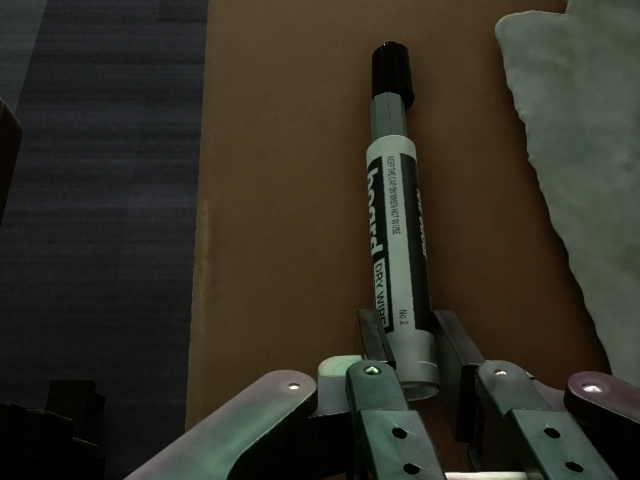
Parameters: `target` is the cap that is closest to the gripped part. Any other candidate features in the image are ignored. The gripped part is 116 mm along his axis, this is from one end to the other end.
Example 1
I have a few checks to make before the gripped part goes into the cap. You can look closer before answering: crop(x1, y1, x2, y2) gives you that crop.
crop(300, 30, 480, 210)
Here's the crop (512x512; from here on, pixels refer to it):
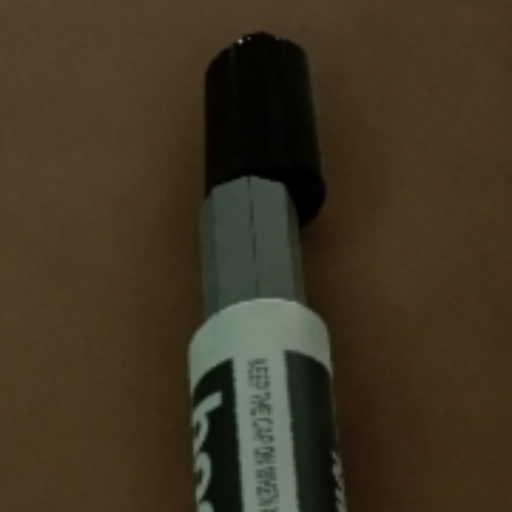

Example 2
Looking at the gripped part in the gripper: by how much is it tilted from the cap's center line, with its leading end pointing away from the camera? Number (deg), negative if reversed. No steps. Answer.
5

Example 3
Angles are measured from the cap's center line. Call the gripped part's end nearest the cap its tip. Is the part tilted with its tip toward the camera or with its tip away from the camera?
It's tilted 5° with its tip away from the camera.

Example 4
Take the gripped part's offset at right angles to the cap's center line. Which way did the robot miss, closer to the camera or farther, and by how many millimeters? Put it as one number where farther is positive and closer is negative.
-4 mm

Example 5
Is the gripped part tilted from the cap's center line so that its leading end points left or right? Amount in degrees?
1 degree left

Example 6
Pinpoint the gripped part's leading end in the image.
[247, 211]

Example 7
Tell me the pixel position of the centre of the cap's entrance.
[265, 203]

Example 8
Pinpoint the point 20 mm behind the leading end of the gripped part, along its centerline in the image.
[255, 318]

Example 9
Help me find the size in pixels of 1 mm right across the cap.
7.0

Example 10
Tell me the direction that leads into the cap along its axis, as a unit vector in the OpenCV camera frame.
[0.01, -0.90, 0.45]

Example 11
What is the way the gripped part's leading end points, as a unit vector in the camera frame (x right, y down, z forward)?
[0.01, -0.85, 0.53]

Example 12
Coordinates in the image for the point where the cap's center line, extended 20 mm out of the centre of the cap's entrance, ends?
[273, 316]

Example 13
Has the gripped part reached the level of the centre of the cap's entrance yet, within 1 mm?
no

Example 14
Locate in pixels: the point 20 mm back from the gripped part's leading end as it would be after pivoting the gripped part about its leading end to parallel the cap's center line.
[254, 327]

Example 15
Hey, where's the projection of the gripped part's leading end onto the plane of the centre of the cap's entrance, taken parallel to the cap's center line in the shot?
[246, 188]
